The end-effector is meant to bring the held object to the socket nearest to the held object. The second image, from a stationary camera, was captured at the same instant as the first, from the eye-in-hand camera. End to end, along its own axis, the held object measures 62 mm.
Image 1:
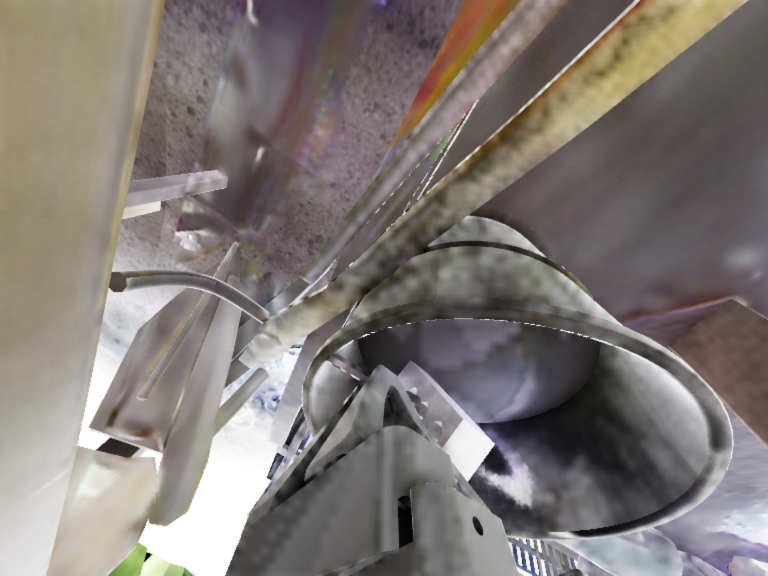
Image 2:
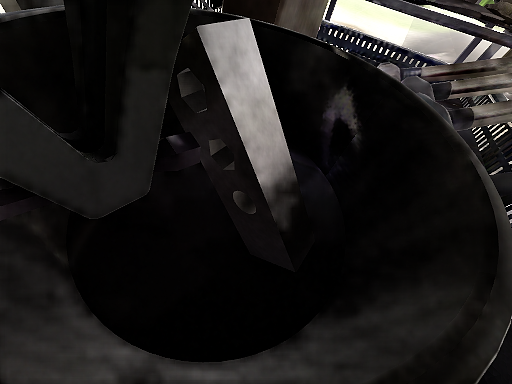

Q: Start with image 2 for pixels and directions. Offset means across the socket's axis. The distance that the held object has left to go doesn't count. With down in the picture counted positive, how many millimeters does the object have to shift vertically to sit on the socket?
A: 8.0 mm

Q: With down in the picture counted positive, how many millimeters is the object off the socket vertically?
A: -8.0 mm

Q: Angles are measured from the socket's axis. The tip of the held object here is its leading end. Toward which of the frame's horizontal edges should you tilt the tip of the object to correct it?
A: Toward the top edge

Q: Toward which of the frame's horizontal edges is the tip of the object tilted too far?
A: Toward the bottom edge

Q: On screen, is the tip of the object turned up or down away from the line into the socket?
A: down

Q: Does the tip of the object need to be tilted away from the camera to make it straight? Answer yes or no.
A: no

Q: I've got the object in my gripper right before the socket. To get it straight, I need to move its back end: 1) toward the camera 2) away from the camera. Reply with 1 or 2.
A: 2

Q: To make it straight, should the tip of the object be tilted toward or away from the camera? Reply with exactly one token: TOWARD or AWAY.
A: TOWARD
